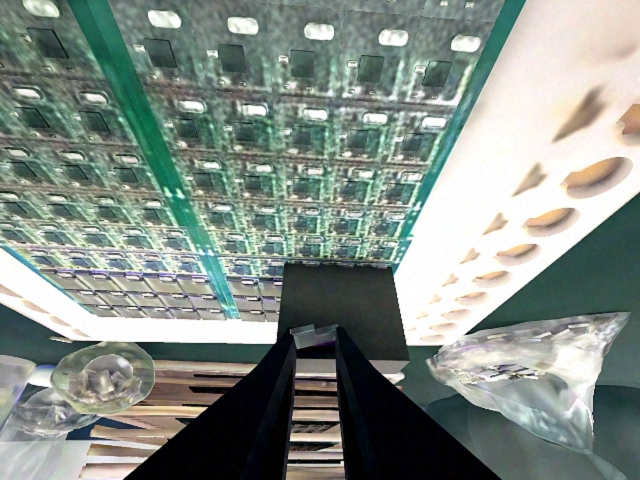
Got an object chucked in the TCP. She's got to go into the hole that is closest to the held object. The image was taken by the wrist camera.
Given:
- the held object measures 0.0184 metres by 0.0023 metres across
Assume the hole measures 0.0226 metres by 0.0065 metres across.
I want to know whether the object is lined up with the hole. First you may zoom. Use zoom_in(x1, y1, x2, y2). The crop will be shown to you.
zoom_in(250, 280, 360, 390)
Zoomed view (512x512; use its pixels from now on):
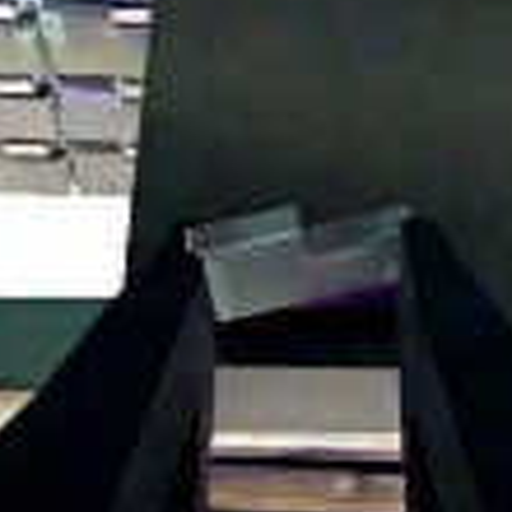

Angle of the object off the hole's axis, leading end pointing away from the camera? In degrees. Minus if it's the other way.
+4

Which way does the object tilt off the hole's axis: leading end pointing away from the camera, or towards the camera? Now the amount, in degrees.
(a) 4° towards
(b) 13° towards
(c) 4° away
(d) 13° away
c
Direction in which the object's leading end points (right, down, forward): [0.00, 0.58, 0.81]
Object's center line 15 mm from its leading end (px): (304, 238)
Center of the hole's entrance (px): (322, 303)
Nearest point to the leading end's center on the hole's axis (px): (329, 262)

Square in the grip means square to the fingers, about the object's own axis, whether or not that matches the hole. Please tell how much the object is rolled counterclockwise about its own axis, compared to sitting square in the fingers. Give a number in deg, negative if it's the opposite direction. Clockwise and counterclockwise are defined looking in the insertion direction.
+12
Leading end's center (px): (307, 289)

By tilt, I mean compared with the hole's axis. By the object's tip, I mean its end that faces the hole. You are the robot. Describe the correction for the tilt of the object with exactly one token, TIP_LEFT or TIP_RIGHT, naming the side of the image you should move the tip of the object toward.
TIP_LEFT

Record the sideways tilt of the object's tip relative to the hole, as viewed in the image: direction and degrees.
Right, 3°

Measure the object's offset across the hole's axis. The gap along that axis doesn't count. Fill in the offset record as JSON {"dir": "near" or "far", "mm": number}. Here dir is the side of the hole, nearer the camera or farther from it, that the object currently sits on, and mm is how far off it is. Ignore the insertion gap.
{"dir": "near", "mm": 2.8}
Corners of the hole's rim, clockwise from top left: (211, 267), (433, 272), (436, 339), (207, 334)
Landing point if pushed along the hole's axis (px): (301, 328)

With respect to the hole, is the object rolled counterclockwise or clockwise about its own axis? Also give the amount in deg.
13° counterclockwise

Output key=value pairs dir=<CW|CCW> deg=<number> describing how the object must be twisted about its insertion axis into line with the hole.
dir=CW deg=13

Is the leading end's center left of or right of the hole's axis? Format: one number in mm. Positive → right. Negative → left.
-1.7

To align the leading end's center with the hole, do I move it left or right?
Right
